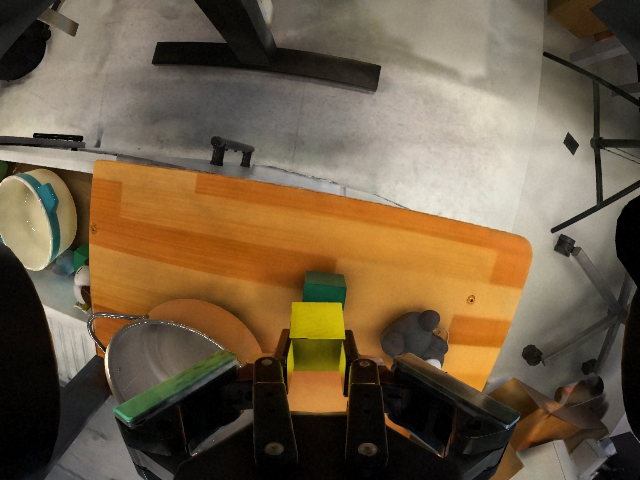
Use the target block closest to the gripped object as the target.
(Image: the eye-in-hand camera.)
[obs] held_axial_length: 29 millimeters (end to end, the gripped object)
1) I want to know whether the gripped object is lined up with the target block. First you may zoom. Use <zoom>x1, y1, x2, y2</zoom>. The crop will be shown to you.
<zoom>250, 250, 380, 380</zoom>
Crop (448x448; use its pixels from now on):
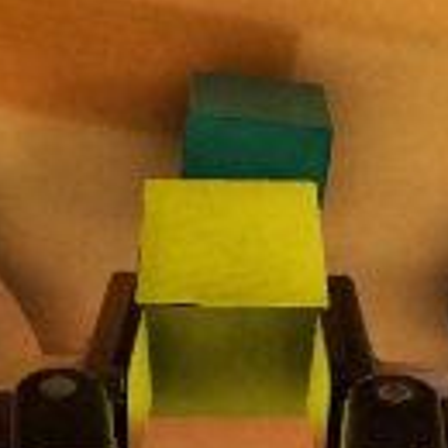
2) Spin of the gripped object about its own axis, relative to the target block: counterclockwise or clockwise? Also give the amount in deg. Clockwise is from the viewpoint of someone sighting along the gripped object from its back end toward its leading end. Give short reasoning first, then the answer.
Across its leading end, its midline runs from (146, 238) to (310, 240)
Matched to the target block, that would run from (146, 233) to (309, 245)
So it's rolled about 5° counterclockwise
So: Counterclockwise, 5°
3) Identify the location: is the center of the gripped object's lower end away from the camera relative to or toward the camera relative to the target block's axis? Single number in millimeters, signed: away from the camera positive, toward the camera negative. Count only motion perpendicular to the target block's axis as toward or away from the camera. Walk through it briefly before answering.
Leading end at (228, 239), target block at (252, 189)
Gap along the axis ≈ 26.0 mm
Pushed straight on, it lands at (230, 182)
Its miss has a component of 7.2 px toward the camera
Scale that way ≈ 4.59 px/mm
Offset = 7.2 / 4.59 = 1.6 mm
So: -1.6
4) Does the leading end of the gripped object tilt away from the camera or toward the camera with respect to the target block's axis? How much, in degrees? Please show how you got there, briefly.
If it were straight, the gripped object would be seen about 26° from end-on
It's seen about 44° from end-on
Its back end leans 44 - 26 = 18° away from the camera, so its leading end points toward the camera
So: Toward, 18°
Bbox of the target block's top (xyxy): [171, 112, 336, 262]
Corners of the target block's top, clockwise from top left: (185, 112), (336, 128), (314, 262), (171, 247)
